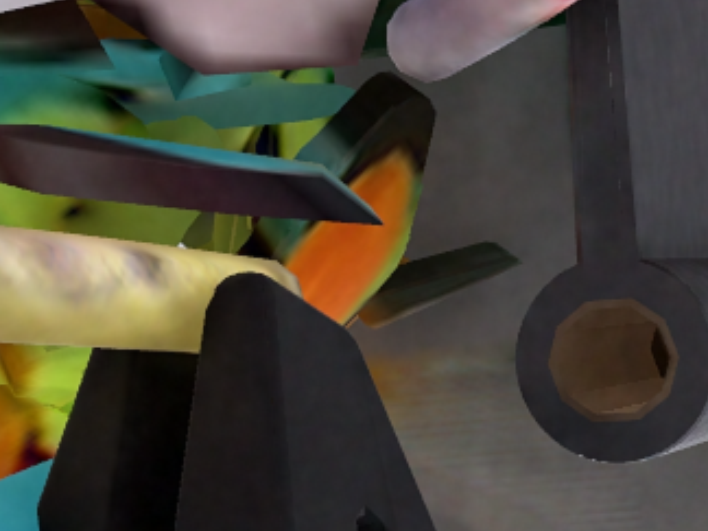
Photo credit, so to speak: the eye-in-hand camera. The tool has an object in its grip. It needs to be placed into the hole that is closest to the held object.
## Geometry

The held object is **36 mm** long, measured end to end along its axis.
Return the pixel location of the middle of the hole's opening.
(612, 360)
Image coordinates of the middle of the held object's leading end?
(280, 310)
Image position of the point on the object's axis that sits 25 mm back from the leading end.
(16, 287)
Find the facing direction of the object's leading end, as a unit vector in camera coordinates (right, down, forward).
[0.60, 0.03, 0.80]
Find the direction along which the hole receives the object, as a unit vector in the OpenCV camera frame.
[0.49, -0.05, 0.87]
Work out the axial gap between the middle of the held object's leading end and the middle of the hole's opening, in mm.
12.7 mm
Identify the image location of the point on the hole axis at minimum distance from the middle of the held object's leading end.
(546, 371)
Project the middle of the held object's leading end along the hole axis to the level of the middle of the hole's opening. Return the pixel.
(364, 305)
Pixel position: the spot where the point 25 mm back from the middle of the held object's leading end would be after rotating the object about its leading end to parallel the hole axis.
(65, 322)
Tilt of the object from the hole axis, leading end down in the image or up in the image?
Down
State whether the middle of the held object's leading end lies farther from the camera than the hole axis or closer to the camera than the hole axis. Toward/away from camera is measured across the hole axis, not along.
Farther
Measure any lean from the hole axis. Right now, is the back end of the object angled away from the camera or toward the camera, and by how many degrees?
Away from the camera, 7.4 degrees
